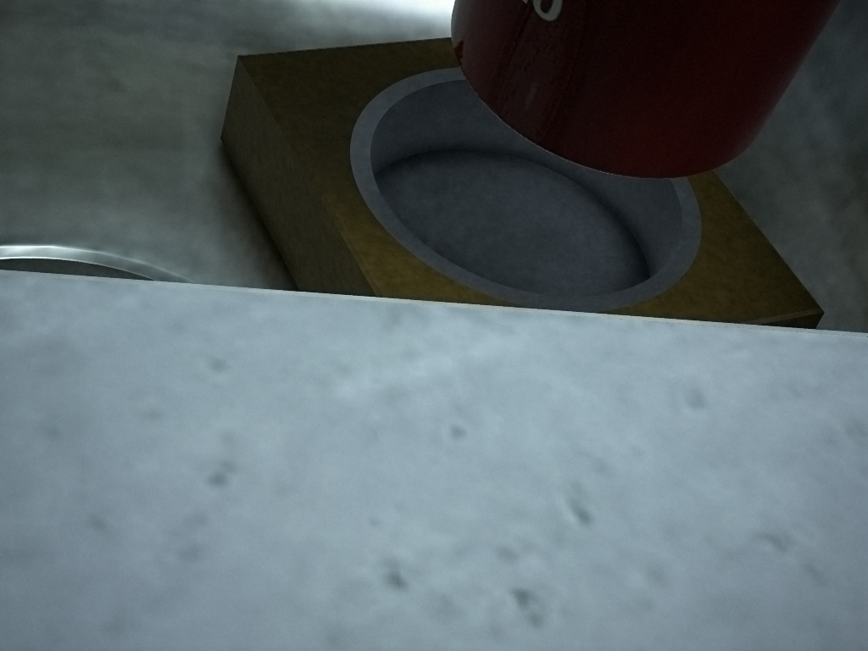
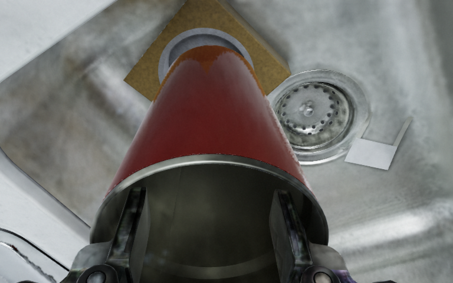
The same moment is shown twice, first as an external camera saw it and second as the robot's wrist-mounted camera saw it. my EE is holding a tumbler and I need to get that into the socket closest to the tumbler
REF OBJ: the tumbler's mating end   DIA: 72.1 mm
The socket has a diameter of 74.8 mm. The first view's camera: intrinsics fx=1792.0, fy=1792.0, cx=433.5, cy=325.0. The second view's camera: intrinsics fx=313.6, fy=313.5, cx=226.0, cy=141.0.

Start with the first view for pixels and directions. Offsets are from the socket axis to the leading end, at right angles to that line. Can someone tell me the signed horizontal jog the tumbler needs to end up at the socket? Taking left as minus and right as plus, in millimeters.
-7.4 mm

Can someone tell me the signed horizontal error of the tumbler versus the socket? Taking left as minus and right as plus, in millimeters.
+7.4 mm

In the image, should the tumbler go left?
Yes

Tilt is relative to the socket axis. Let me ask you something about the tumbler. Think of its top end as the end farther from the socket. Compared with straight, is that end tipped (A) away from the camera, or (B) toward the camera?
B

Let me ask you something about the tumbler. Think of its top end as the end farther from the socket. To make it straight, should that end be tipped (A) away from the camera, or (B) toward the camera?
A

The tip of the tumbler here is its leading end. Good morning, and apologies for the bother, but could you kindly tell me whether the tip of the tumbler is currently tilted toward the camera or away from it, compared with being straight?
Away

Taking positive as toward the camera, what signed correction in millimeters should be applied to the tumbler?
-9.3 mm

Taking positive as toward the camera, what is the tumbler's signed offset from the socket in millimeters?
+9.3 mm

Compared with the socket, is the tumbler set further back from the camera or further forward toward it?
Further forward
